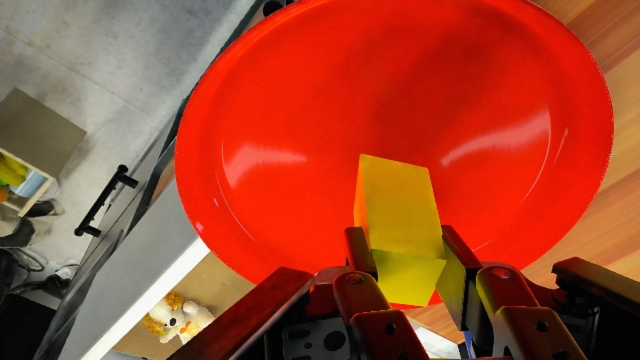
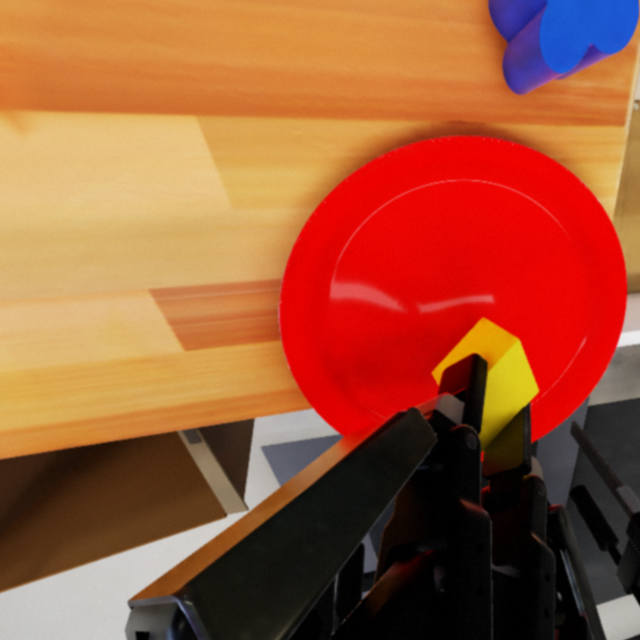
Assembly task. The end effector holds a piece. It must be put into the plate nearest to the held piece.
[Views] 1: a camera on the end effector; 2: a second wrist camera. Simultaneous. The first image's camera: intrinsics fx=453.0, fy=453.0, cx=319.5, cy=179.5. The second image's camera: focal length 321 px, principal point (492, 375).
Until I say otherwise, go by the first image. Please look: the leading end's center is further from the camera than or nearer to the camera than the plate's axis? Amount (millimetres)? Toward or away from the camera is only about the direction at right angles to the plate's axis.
9.9 mm nearer
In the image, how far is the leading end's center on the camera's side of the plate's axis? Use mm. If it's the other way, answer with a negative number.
+9.9
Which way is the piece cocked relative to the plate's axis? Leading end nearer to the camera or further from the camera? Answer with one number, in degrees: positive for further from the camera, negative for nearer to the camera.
-11
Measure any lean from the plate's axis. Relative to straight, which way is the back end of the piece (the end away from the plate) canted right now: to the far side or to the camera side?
Far side
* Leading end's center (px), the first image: (388, 191)
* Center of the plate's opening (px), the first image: (387, 195)
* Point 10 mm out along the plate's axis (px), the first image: (390, 211)
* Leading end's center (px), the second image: (468, 366)
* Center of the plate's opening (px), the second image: (476, 345)
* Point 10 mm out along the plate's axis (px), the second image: (480, 354)
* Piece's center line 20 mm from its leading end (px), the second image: (481, 381)
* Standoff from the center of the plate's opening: 8.0 mm
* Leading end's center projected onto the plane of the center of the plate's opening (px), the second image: (465, 359)
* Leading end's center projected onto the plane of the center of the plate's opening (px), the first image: (386, 178)
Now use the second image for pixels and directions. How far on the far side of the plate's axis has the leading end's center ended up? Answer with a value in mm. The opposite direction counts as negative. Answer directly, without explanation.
+4.9
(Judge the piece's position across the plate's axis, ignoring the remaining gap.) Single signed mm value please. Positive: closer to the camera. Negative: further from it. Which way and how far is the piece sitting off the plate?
-4.9
